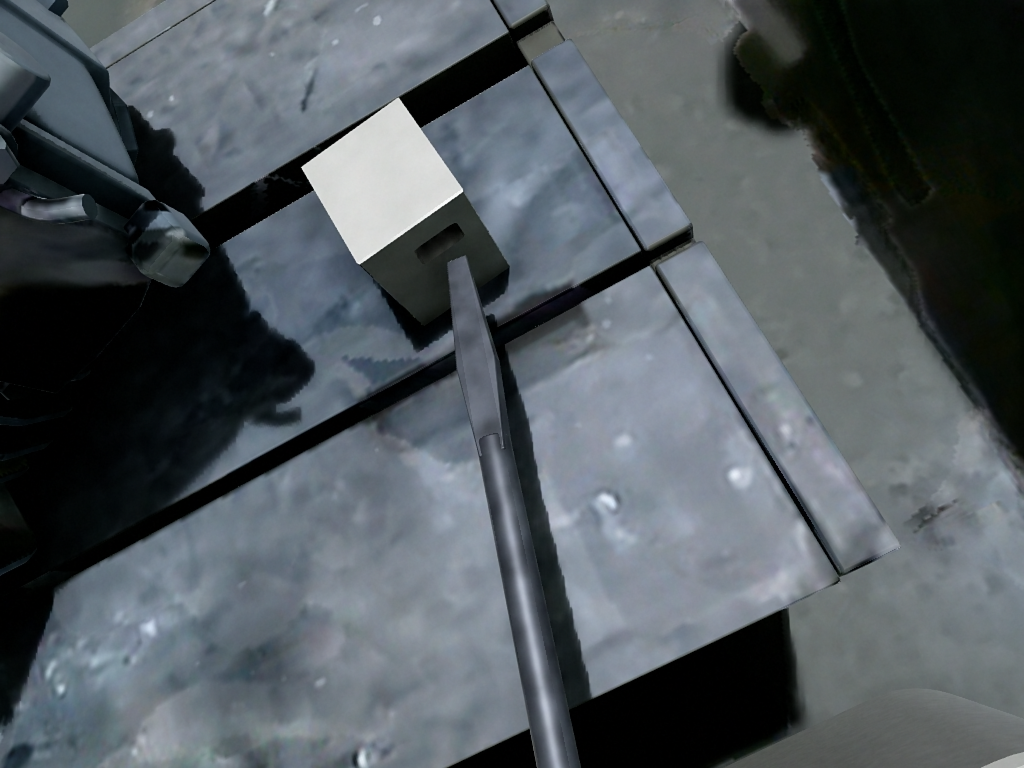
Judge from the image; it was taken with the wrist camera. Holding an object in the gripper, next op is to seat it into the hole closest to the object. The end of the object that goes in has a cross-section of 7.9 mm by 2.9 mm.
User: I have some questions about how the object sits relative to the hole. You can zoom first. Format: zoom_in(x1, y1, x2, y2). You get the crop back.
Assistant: zoom_in(390, 210, 550, 370)
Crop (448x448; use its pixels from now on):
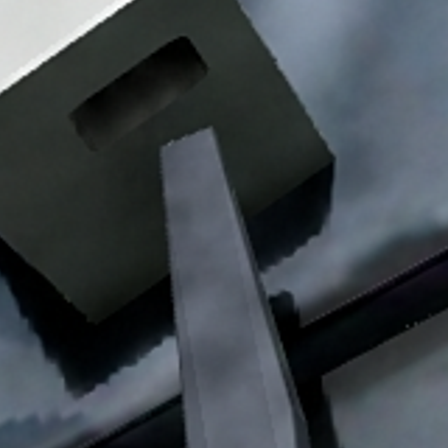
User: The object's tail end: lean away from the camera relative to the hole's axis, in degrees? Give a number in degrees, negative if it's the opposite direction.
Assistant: -9
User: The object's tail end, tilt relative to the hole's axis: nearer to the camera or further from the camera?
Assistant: nearer
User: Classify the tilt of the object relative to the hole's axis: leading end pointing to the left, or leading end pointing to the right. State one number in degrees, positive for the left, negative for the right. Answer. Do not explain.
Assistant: -17
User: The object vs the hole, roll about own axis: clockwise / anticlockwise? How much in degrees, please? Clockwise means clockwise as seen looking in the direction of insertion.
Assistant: anticlockwise, 1°
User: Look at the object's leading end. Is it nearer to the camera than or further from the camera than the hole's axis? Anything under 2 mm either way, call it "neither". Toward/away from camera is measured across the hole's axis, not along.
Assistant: further
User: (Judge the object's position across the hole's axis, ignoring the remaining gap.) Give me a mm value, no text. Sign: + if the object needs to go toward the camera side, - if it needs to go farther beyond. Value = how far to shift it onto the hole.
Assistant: 3
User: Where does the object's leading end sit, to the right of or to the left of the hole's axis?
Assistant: right
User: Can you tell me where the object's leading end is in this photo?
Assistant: (187, 138)
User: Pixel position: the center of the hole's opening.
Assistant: (138, 94)
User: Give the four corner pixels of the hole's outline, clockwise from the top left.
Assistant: (61, 117), (183, 31), (212, 73), (94, 155)
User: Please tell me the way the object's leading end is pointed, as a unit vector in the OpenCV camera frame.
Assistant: [-0.19, -0.84, 0.50]
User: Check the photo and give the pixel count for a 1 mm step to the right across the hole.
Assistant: 12.0
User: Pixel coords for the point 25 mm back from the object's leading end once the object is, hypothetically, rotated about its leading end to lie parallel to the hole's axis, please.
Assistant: (334, 362)
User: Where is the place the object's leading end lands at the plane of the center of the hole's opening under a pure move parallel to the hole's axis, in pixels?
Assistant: (163, 103)
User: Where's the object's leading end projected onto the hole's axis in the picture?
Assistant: (161, 130)
